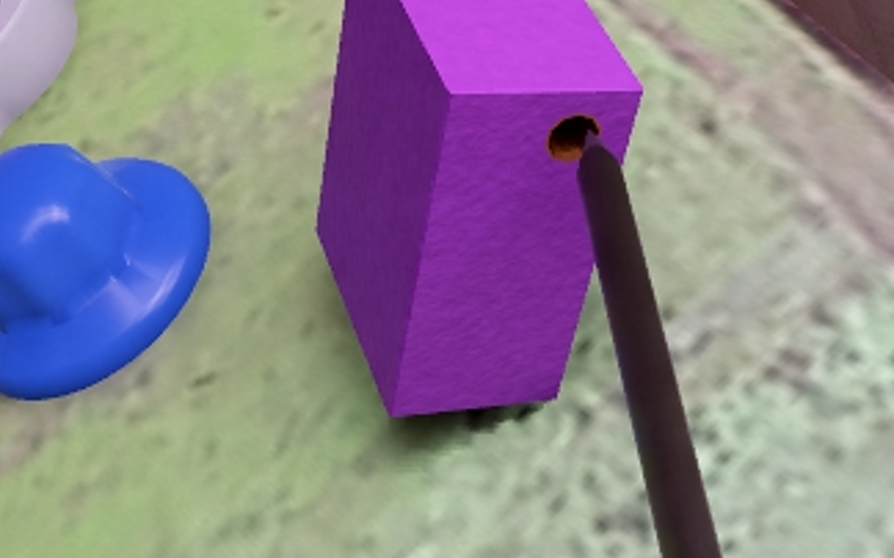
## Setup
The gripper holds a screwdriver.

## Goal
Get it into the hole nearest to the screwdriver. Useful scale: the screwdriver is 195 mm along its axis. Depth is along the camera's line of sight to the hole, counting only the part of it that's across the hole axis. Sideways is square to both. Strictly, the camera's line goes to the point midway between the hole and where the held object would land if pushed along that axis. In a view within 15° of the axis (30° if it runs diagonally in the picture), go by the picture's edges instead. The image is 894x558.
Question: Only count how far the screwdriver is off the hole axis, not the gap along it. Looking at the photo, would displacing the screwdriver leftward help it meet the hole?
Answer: Yes
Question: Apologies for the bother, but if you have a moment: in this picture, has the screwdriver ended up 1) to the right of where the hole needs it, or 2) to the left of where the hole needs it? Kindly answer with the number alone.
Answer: 1
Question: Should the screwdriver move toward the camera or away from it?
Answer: away
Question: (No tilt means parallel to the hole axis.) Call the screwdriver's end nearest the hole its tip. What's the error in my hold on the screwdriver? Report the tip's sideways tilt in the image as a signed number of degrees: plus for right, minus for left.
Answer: 11°
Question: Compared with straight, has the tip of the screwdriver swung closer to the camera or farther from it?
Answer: farther
